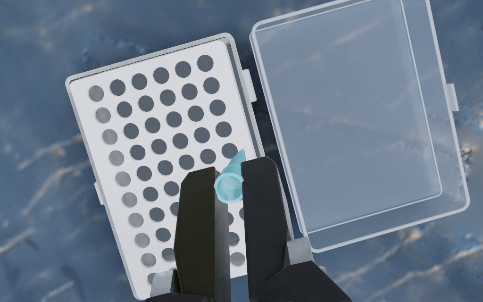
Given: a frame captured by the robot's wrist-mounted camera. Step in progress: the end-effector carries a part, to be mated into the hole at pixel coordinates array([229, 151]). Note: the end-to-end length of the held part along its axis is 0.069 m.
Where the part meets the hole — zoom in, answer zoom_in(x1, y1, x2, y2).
zoom_in(200, 90, 300, 190)
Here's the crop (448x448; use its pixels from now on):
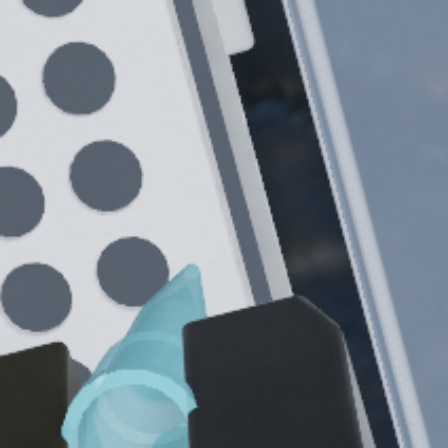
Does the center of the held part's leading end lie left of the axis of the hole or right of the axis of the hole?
Right
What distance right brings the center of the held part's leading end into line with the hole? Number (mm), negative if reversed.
-7
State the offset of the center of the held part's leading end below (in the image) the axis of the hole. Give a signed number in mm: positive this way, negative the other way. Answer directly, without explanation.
-3
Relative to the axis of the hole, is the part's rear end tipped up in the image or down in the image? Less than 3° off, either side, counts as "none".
none
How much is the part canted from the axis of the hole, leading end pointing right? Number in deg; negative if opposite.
1
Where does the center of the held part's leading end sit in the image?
[191, 271]
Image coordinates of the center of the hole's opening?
[132, 273]
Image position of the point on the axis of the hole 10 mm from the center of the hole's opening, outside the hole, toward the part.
[126, 290]
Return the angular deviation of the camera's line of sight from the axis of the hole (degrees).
10°
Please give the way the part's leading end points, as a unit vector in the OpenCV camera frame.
[0.06, -0.15, 0.99]
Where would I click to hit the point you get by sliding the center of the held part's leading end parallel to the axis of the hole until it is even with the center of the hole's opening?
[197, 242]
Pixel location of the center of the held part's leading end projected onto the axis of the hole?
[121, 305]
